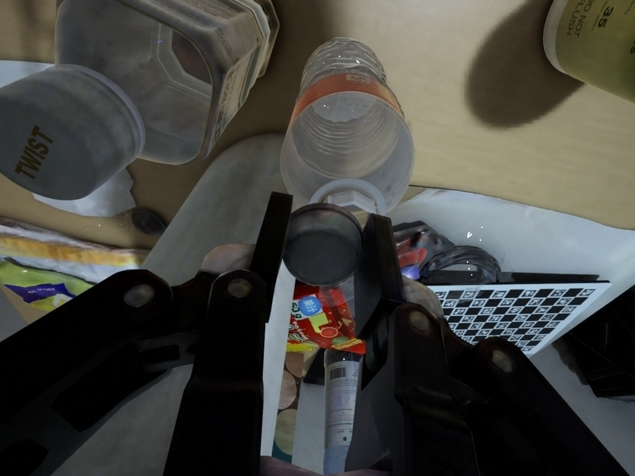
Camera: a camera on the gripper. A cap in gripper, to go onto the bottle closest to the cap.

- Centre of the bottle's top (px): (347, 228)
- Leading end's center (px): (321, 238)
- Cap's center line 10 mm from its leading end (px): (321, 256)
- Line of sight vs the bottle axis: 40 deg
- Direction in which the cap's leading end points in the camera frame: [0.03, -0.60, 0.80]
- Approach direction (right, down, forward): [0.05, -0.66, 0.75]
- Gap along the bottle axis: 6.5 mm
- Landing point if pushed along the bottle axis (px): (322, 227)
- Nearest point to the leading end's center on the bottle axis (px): (347, 239)
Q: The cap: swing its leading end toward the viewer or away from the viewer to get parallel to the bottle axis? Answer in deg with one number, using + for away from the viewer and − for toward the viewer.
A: -5
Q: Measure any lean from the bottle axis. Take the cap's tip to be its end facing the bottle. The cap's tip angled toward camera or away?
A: away
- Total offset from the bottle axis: 9.4 mm
